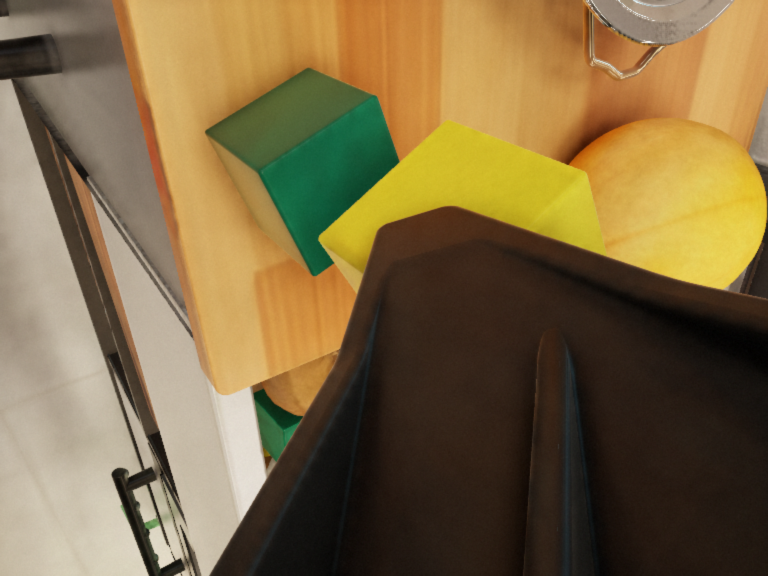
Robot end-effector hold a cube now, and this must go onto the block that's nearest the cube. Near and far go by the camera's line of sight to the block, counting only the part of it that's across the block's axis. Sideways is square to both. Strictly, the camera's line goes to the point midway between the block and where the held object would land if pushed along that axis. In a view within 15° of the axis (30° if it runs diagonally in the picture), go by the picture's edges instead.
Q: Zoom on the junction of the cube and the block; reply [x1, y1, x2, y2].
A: [150, 0, 580, 430]
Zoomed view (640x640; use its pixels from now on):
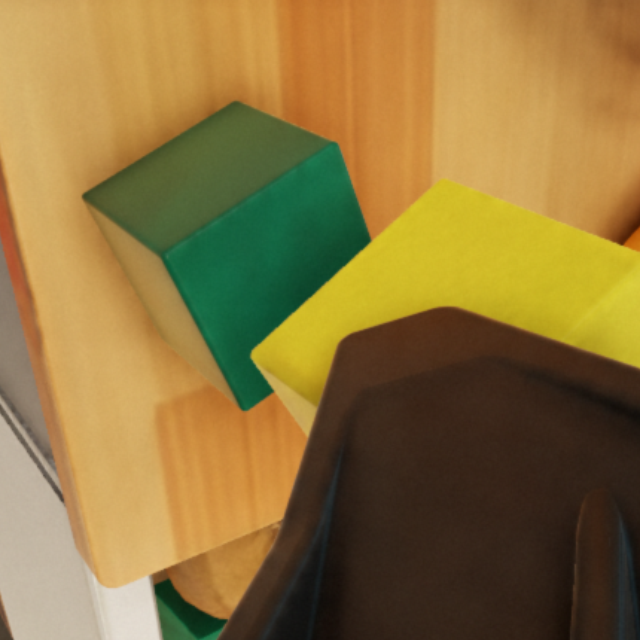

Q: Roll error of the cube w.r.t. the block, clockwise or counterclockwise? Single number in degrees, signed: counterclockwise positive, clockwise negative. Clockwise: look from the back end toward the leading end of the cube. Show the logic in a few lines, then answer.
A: Across its leading end, its midline runs from [305, 436] to [481, 269]
Matched to the block, that would run from [298, 423] to [486, 282]
So it's rolled about 9° counterclockwise
Final answer: +9

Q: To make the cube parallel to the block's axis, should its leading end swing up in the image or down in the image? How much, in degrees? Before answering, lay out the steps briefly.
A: Leading end at [395, 350]
10 mm back along its center line: [451, 384]
If it were straight, that would be at [448, 385]
The difference has a component of 1.7 px up in the image
At about 9.09 px/mm, that's 1.7 / 9.09 = 0.2 mm
Its back end leans asin(0.2 / 10) = 1° that way, so its leading end points down in the image
Final answer: up, 1°

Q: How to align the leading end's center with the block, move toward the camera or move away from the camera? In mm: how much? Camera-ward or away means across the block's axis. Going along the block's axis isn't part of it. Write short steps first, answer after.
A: Leading end at [395, 350], block at [290, 284]
Gap along the axis ≈ 27.8 mm
Pushed straight on, it lands at [276, 273]
Its miss has a component of 17.7 px toward the camera
Scale that way ≈ 5.81 px/mm
Offset = 17.7 / 5.81 = 3.0 mm
Final answer: away, 3.0 mm

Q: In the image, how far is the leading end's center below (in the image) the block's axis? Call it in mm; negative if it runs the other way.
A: -0.1

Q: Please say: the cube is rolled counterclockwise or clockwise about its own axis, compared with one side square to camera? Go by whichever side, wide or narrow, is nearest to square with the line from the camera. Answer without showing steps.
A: clockwise

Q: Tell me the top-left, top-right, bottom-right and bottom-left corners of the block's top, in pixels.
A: [160, 253], [341, 139], [397, 309], [244, 416]

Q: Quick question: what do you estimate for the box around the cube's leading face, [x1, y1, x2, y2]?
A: [245, 173, 515, 505]

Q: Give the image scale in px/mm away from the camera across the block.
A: 5.7

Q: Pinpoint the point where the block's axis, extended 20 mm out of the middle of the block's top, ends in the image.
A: [372, 336]

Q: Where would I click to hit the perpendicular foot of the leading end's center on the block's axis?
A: [410, 361]
